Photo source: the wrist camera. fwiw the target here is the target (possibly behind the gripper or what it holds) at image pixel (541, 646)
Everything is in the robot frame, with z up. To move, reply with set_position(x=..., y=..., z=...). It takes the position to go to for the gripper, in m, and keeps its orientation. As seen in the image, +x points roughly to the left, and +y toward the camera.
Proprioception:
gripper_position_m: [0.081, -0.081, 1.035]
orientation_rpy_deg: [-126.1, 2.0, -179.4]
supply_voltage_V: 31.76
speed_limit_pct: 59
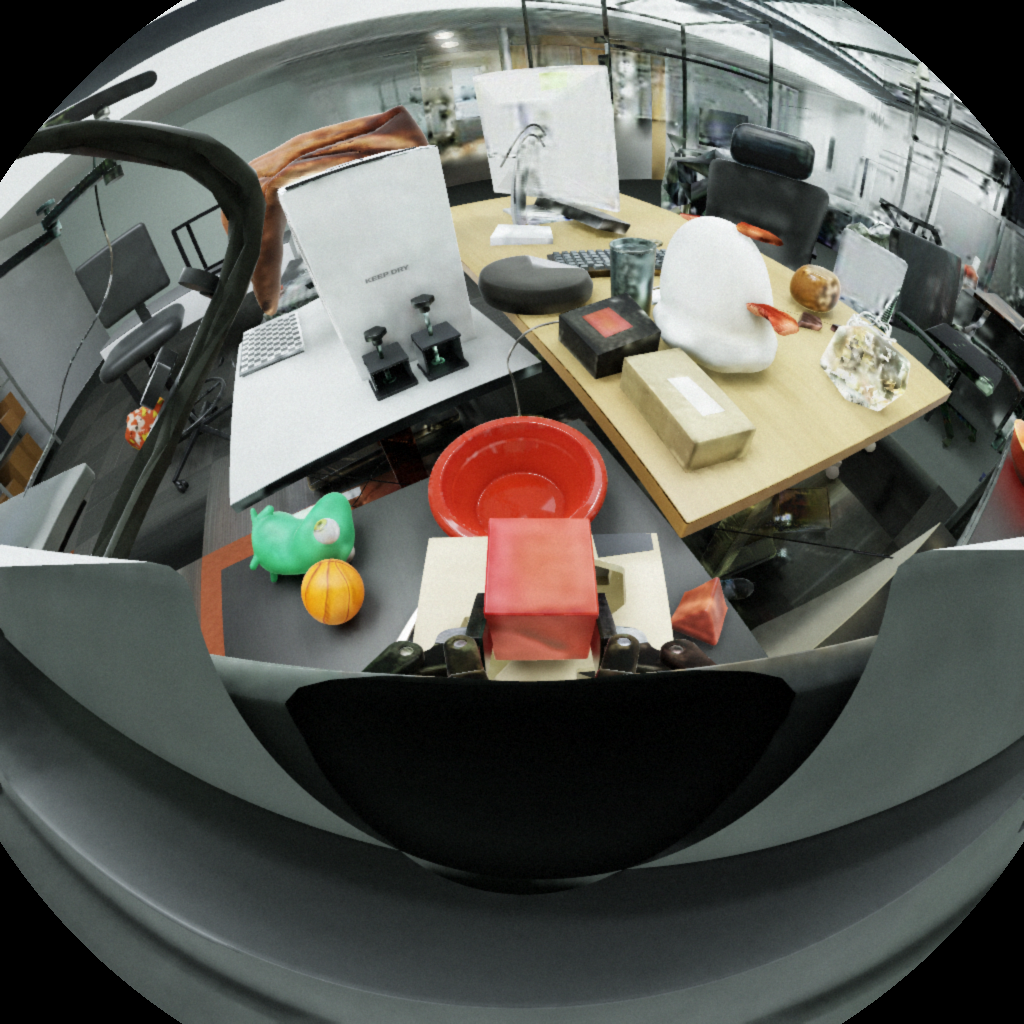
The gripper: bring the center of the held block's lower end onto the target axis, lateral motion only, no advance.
set_position(x=0.081, y=-0.070, z=1.035)
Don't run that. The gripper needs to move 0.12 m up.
set_position(x=0.081, y=-0.081, z=1.155)
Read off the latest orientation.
[-126.1, 2.0, -179.4]
